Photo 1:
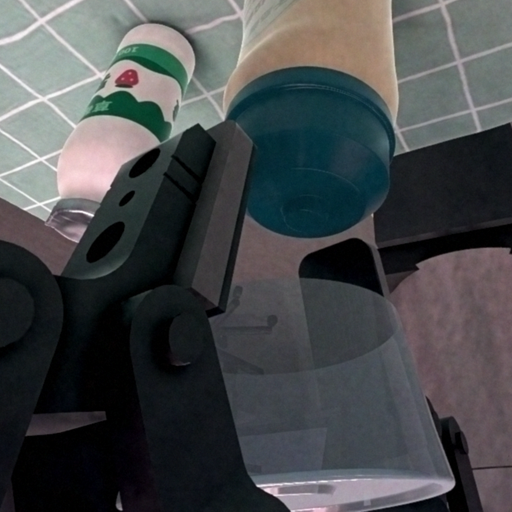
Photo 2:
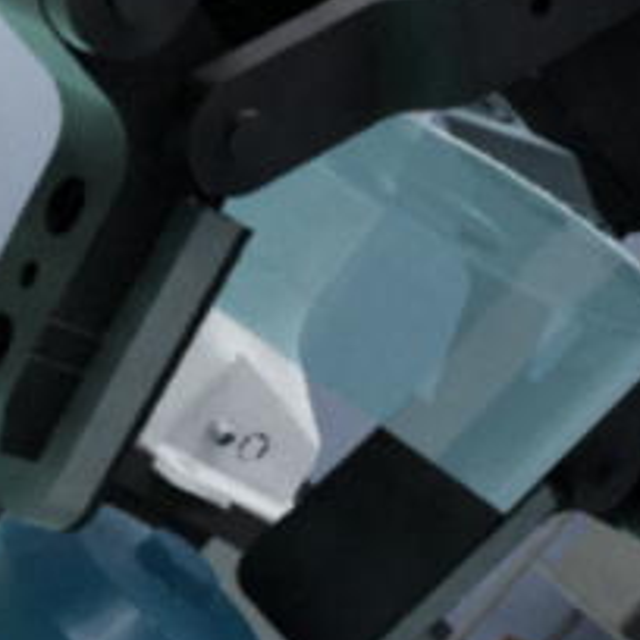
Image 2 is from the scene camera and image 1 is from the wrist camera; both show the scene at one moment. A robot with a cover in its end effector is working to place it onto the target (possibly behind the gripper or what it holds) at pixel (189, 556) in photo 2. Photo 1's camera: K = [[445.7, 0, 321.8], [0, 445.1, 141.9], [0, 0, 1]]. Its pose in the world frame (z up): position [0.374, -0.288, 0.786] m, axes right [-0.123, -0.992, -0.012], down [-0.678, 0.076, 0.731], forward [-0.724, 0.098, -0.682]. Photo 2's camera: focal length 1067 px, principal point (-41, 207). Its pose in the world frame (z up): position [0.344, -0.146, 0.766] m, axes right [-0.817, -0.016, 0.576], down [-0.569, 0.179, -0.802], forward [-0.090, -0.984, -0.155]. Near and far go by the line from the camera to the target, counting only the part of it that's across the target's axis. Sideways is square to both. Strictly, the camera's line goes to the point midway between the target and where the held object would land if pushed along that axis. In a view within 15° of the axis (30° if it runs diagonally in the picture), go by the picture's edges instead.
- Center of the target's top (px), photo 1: (305, 222)
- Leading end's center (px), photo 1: (278, 335)
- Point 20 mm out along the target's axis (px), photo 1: (301, 302)
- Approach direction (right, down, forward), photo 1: [0.01, -0.73, 0.68]
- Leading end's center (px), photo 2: (315, 379)
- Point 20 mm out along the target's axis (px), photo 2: (287, 434)
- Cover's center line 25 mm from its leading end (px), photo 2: (442, 208)
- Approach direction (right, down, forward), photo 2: [-0.58, 0.80, 0.16]
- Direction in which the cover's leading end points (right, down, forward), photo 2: [-0.58, 0.81, 0.06]
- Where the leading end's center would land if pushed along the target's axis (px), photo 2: (172, 556)
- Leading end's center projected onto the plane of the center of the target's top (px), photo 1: (287, 215)

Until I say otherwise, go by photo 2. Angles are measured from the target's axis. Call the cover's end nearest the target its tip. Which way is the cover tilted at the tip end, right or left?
Right

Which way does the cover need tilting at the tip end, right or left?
Left

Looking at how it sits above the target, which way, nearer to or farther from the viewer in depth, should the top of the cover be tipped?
Toward the viewer

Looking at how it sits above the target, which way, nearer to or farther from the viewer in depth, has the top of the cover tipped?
Away from the viewer

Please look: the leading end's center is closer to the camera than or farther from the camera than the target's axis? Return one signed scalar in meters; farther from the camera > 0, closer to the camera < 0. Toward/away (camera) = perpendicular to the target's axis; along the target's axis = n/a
-0.005

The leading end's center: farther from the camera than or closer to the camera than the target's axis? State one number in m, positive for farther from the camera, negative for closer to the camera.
-0.005

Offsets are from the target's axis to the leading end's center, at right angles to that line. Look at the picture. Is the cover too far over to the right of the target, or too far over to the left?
left

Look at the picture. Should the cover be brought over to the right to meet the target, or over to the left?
right

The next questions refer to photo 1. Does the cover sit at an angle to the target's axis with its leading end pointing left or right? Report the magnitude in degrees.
Left, 5.5 degrees

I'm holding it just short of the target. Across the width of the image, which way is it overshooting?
To the left.

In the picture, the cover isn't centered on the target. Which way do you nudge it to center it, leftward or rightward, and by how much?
Rightward, 4 mm
